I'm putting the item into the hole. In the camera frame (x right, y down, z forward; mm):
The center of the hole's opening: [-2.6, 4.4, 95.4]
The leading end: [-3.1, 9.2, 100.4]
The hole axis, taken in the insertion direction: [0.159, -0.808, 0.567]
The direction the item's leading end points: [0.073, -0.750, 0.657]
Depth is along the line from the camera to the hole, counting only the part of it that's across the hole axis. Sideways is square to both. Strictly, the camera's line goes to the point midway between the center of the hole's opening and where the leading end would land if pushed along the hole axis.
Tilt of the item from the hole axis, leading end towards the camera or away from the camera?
away
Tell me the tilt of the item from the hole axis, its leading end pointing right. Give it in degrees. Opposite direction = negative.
-4
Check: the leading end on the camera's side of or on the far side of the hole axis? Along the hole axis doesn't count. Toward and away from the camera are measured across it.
far side
